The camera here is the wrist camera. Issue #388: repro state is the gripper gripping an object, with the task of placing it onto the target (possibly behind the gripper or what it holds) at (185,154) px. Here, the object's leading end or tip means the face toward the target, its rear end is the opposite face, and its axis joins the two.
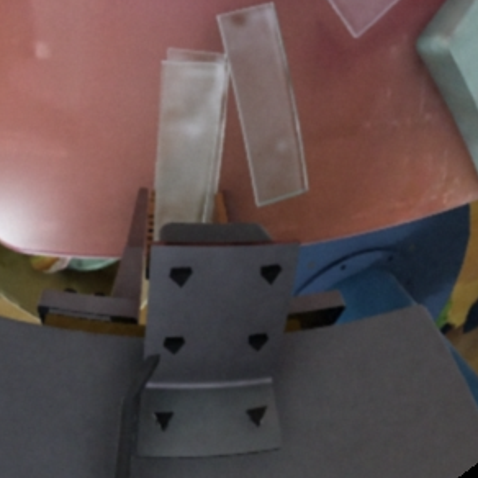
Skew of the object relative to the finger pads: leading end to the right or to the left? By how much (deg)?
Unclear from this view: somewhere between 8° left and 34° right. I'd look again from closer, or from another side.

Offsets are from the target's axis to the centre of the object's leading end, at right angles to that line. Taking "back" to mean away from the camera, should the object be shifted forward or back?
forward

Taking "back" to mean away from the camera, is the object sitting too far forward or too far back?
too far back

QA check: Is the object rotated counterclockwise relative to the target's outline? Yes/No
Yes

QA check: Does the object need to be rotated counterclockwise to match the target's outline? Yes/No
No

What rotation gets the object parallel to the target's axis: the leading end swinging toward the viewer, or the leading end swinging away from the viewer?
Away

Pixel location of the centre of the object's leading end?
(187, 170)

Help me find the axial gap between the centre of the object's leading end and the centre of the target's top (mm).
8.2 mm

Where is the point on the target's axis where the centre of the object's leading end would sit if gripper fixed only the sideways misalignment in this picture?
(187, 160)

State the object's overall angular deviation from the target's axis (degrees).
7°
